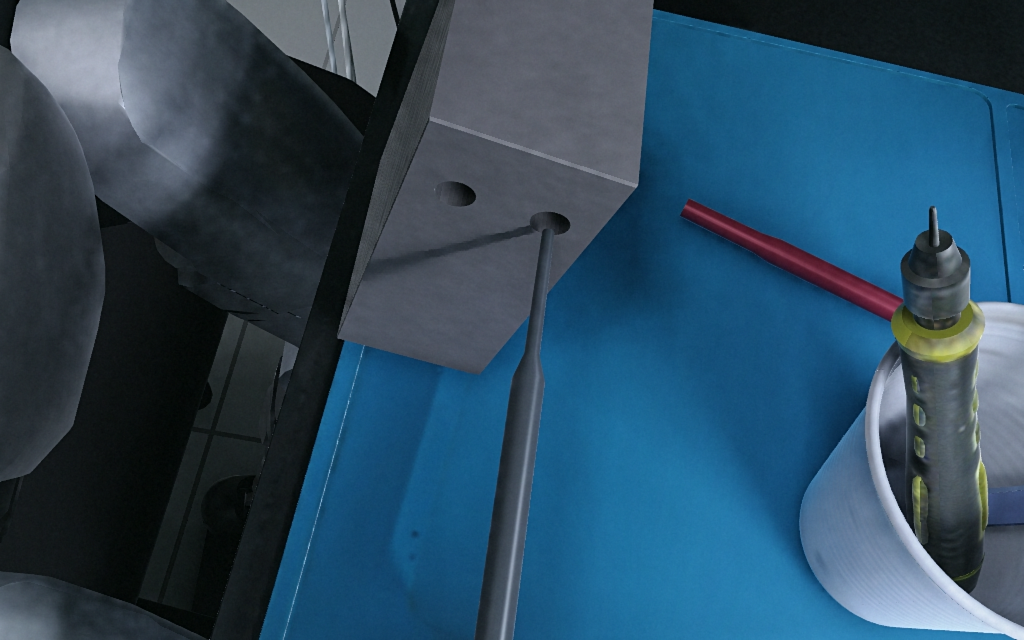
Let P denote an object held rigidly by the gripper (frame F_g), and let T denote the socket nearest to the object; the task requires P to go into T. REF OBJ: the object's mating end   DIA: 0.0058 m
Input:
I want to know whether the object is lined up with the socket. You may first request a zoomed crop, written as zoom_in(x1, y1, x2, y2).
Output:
zoom_in(450, 180, 630, 360)
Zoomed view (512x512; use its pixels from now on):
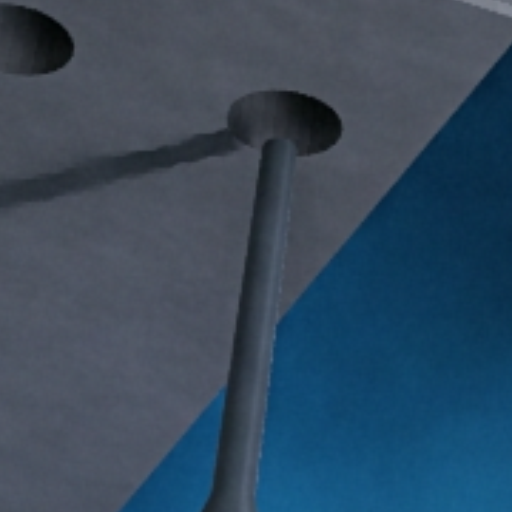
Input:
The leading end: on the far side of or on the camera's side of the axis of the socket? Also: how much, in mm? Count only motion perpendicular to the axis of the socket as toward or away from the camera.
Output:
Far side, 0.2 mm
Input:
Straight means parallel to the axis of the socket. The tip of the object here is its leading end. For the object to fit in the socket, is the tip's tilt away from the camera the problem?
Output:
Yes
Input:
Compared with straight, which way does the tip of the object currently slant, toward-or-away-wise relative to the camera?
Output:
Away from the camera
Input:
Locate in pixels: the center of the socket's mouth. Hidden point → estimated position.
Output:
[284, 123]
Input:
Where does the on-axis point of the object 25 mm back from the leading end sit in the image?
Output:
[237, 460]
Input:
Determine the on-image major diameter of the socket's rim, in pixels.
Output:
117 px
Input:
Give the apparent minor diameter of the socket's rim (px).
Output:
65 px
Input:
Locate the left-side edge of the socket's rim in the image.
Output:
[225, 116]
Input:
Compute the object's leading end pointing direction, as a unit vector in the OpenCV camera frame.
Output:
[0.13, -0.83, 0.54]
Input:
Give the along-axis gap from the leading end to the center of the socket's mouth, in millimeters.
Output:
1.9 mm
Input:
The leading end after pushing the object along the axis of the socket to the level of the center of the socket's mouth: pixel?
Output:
[282, 125]
